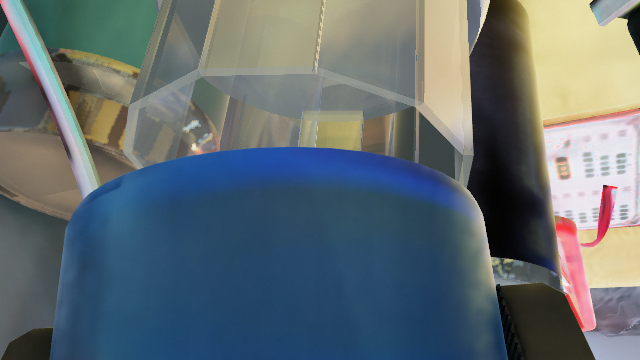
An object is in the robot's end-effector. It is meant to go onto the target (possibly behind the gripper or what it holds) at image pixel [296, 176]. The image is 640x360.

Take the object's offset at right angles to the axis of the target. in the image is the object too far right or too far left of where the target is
too far left

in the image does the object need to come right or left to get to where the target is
right

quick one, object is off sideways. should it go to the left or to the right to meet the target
to the right

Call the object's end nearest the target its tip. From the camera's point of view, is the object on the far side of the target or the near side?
The far side

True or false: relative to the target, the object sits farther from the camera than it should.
True

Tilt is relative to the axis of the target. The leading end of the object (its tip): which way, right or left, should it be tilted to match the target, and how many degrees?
Right, 9°

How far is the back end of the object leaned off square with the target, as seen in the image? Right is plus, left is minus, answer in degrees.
9°
